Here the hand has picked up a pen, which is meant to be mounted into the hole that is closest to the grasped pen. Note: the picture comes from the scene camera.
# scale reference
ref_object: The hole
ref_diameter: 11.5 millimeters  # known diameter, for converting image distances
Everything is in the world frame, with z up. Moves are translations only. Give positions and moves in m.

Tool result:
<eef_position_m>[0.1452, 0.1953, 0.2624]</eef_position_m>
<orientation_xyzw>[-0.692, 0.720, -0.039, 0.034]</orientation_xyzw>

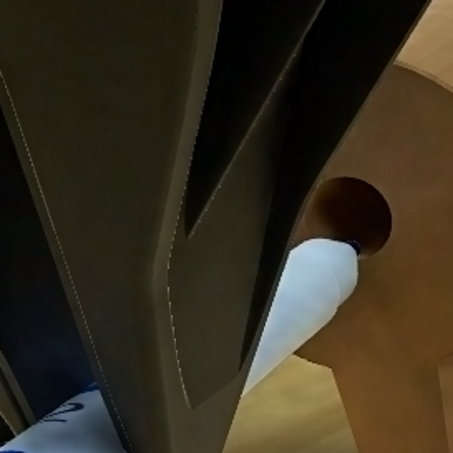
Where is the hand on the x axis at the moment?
0.1452 m
